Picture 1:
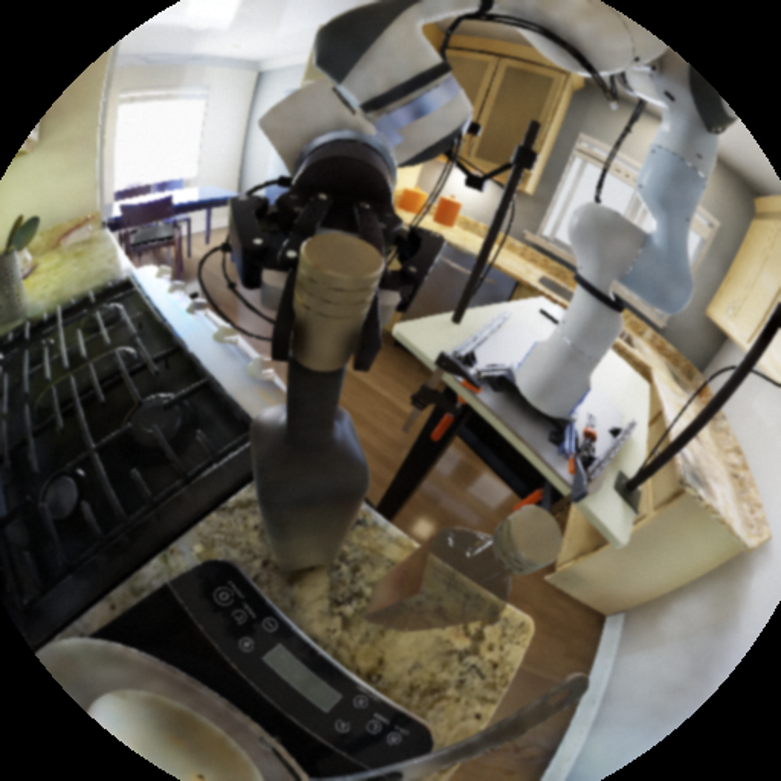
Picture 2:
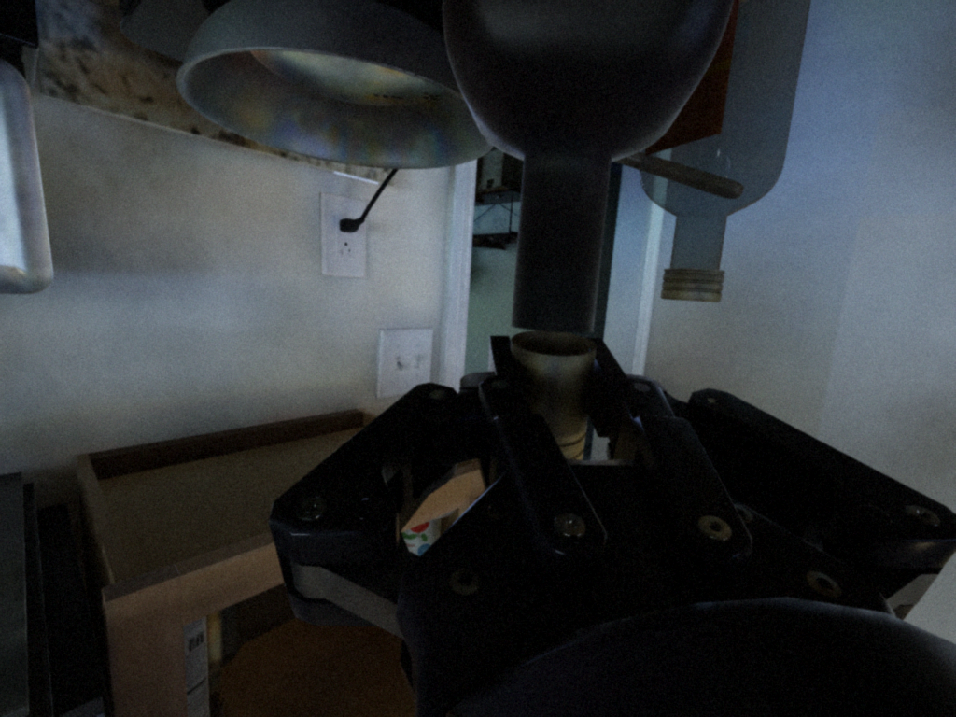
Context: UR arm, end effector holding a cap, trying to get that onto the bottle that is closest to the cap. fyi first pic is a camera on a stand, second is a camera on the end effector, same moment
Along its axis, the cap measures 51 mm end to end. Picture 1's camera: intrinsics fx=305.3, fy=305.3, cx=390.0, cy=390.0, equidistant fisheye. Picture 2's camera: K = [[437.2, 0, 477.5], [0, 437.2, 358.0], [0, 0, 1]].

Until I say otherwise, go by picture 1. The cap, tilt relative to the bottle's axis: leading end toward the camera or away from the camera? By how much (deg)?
away, 10.5 degrees
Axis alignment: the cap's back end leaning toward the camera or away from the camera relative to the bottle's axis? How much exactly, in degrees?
toward, 10.5 degrees
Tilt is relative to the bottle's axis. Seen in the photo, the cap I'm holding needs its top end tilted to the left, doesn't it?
Yes
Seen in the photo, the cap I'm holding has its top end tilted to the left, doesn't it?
No
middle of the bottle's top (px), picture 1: [318, 354]
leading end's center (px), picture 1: [321, 346]
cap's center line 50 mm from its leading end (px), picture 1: [343, 254]
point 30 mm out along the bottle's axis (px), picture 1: [327, 299]
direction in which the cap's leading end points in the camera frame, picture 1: [-0.31, 0.56, 0.77]
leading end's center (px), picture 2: [553, 341]
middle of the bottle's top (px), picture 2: [551, 328]
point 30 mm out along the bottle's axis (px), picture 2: [544, 410]
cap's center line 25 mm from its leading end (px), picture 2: [546, 405]
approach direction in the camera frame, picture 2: [0.07, -0.99, -0.15]
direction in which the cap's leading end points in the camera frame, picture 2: [0.04, -0.94, -0.33]
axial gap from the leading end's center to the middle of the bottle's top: 4.7 mm
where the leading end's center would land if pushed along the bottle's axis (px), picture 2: [554, 328]
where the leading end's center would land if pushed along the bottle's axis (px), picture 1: [320, 354]
